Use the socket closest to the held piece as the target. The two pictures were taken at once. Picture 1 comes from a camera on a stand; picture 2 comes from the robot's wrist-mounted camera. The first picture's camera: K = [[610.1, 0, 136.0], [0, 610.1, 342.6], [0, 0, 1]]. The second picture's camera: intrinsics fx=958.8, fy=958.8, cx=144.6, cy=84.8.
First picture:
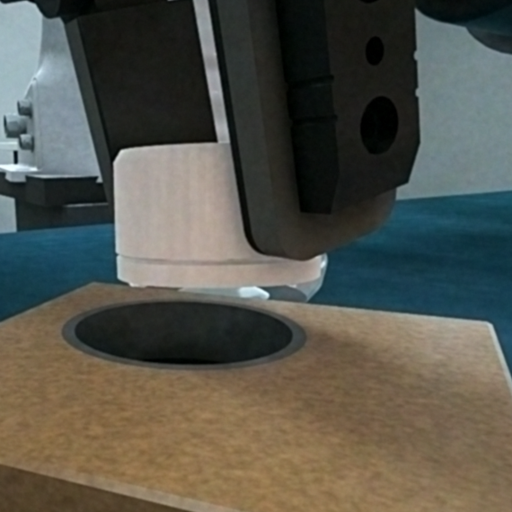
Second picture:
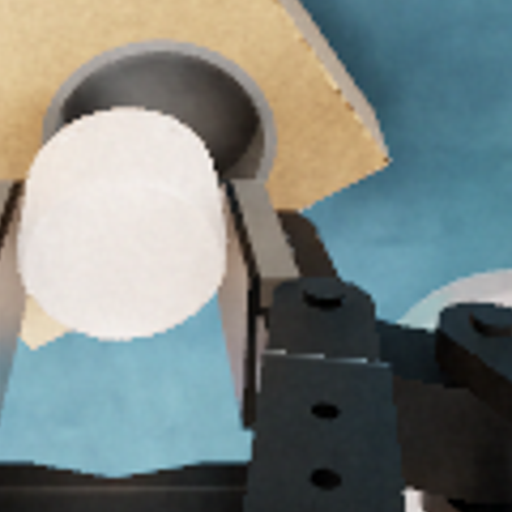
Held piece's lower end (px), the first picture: (216, 277)
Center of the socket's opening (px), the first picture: (182, 328)
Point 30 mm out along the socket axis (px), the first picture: (186, 148)
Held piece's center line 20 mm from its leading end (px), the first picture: (217, 149)
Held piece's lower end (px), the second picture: (121, 187)
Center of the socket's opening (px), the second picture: (158, 144)
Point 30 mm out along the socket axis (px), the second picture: (152, 251)
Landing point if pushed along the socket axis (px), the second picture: (125, 156)
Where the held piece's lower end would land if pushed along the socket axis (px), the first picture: (214, 334)
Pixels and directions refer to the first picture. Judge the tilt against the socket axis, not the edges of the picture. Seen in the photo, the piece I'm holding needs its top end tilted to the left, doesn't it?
No
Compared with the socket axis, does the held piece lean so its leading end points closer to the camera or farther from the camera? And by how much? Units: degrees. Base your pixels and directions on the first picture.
Closer, 3 degrees
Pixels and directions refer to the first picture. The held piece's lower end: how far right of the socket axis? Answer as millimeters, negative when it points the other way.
5.6
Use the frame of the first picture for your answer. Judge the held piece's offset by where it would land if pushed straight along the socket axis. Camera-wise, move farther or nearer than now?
Farther
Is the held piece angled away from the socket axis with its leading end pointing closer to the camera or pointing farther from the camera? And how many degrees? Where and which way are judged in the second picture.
0 degrees
